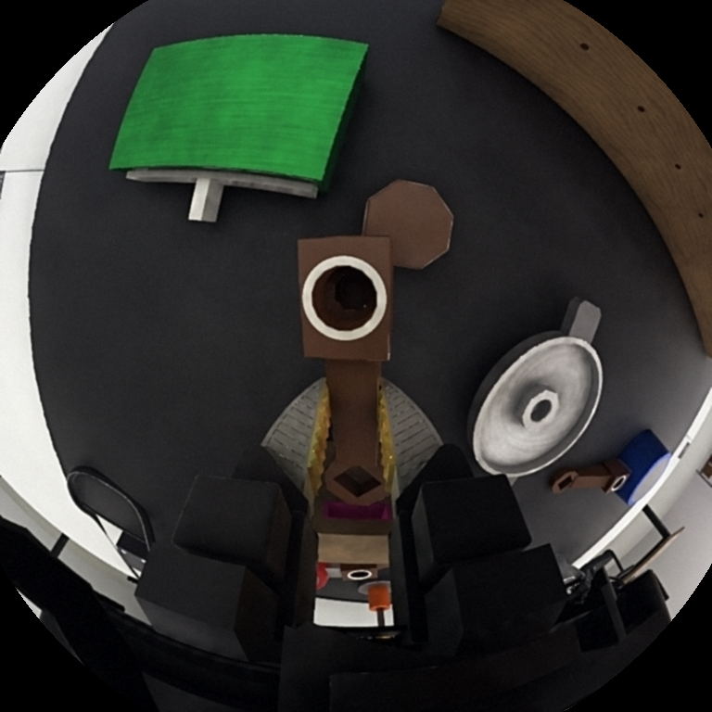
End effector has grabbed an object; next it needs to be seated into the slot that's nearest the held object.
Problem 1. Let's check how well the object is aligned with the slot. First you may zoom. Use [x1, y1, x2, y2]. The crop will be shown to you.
[240, 300, 500, 560]
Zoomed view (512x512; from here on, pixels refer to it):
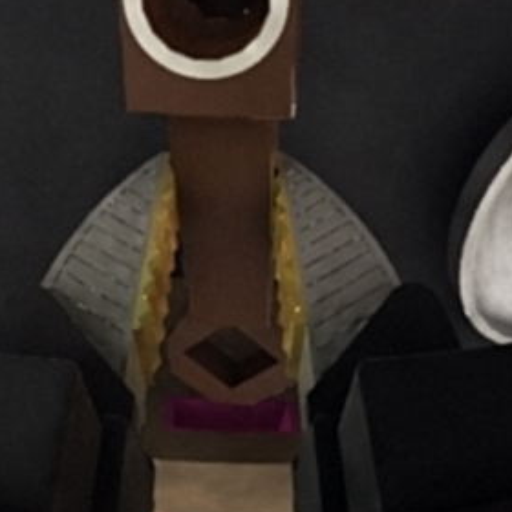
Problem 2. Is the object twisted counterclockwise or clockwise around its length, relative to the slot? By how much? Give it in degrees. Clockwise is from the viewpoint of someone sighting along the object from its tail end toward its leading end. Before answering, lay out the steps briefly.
Across its leading end, its midline runs from (210, 387) to (259, 392)
Matched to the slot, that would run from (209, 391) to (259, 389)
So it's rolled about 11° clockwise
=> Clockwise, 11°
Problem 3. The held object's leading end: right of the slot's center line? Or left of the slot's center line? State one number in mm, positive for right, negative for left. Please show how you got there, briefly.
Leading end at (234, 390), slot at (232, 415)
Gap along the axis ≈ 11.9 mm
Pushed straight in, it lands at (229, 415)
Its miss has a component of 2.6 px left
Scale that way ≈ 3.54 px/mm
Offset = 2.6 / 3.54 = 0.7 mm
=> -0.7
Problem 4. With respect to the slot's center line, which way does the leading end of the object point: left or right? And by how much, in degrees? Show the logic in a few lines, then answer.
Leading end at (234, 390)
50 mm back along its center line: (233, 238)
If it were straight, that would be at (260, 244)
The difference has a component of 28.4 px left
At about 4.58 px/mm, that's 28.4 / 4.58 = 6.2 mm
Its tail end leans asin(6.2 / 50) = 7° that way, so its leading end points right
=> Right, 7°
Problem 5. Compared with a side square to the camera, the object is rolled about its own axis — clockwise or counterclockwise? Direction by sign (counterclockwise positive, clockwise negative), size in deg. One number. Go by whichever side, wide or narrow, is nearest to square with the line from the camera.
-9
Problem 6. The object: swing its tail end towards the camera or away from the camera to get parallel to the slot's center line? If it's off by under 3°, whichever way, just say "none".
none
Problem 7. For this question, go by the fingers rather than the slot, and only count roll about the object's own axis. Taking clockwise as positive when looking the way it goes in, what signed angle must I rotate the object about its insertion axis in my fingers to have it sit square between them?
-9°
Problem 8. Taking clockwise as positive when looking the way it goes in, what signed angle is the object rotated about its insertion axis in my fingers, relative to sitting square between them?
9°
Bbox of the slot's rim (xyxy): [173, 397, 291, 431]
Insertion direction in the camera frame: [-0.11, 0.92, 0.37]
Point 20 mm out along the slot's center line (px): (240, 371)
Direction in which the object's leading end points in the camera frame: [0.01, 0.94, 0.34]
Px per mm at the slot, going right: 3.5
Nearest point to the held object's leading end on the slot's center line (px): (237, 390)
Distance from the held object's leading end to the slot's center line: 0.8 mm
